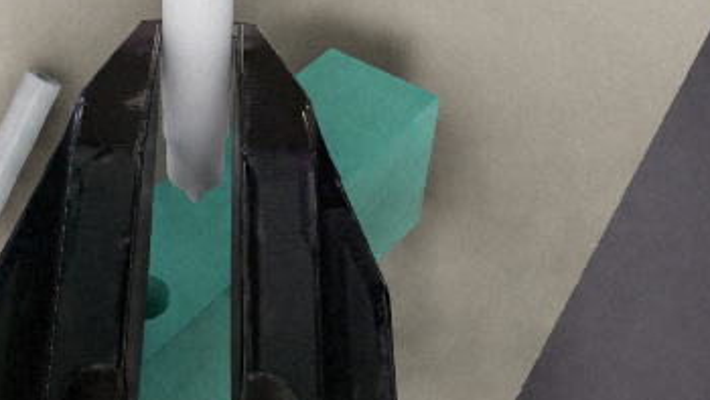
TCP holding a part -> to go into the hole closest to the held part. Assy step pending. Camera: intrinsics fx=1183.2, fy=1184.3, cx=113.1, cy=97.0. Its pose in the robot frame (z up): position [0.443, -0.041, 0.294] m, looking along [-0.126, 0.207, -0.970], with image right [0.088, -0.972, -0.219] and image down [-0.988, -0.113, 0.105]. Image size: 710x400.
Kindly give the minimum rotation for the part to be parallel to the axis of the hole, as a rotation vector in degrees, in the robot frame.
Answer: [0, 4, 1]
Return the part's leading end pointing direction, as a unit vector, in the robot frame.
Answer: [-0.81, 0.02, -0.59]
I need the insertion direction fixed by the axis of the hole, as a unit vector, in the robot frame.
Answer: [-0.85, 0.00, -0.53]
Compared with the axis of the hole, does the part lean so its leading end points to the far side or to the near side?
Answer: far side
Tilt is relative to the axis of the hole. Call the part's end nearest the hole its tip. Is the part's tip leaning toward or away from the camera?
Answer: It's leaning away from the camera.
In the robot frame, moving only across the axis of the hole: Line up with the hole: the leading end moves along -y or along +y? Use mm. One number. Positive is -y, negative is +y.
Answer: -8.4
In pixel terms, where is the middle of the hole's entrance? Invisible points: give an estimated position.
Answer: (139, 296)
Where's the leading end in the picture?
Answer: (195, 199)
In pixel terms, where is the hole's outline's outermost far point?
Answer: (140, 273)
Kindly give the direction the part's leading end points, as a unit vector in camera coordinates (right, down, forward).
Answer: [0.04, 0.74, 0.67]
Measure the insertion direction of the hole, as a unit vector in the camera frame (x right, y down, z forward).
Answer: [0.04, 0.78, 0.62]
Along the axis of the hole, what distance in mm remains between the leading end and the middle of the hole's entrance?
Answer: 20.6 mm
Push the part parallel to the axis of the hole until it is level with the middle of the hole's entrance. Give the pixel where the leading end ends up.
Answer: (194, 296)
